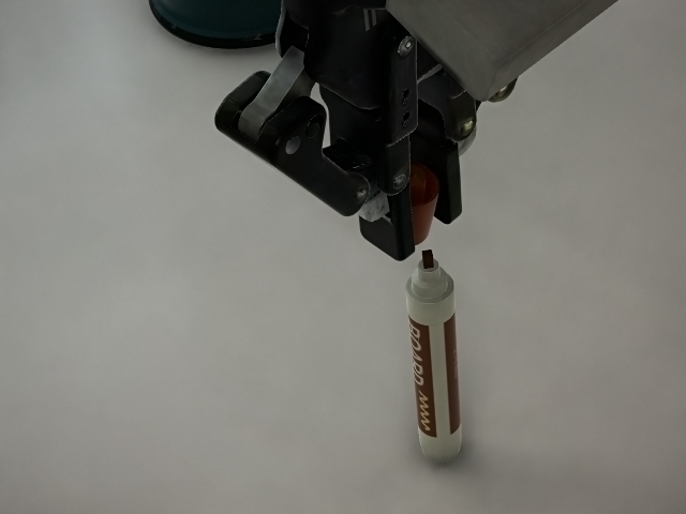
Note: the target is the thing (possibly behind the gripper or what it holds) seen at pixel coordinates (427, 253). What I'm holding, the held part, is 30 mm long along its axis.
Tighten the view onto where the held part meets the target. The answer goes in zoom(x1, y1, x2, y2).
zoom(340, 150, 490, 300)
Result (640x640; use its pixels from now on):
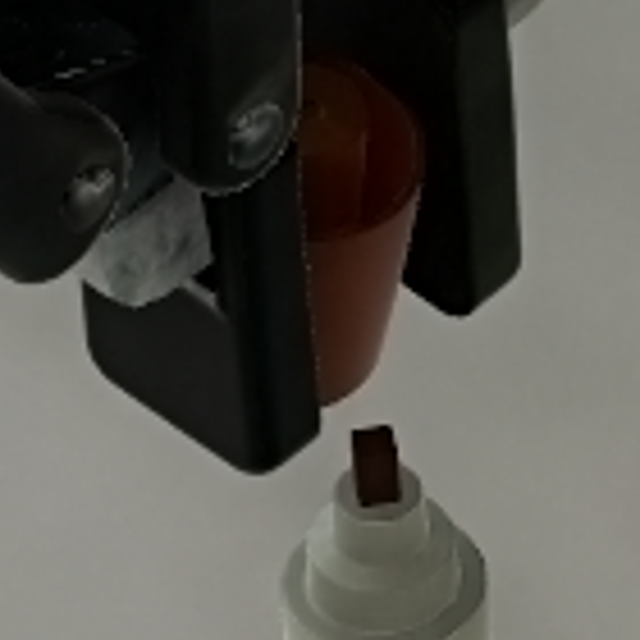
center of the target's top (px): (373, 440)
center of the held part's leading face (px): (276, 327)
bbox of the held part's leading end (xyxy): [167, 239, 385, 417]
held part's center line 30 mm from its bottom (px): (311, 110)
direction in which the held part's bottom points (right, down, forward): [-0.06, 0.56, 0.82]
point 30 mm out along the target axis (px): (355, 182)
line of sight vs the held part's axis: 36 degrees
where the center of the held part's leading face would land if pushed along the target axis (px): (283, 415)

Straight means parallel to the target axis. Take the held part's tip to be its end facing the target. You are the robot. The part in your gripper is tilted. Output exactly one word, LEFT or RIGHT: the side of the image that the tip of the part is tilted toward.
LEFT

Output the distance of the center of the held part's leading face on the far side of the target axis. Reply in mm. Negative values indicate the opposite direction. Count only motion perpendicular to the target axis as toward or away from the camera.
4

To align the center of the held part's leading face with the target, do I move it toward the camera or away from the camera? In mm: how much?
toward, 4 mm

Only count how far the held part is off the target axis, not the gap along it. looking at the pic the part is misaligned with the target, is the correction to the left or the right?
to the right

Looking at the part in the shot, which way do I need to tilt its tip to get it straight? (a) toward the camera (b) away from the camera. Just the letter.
a
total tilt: 13 degrees
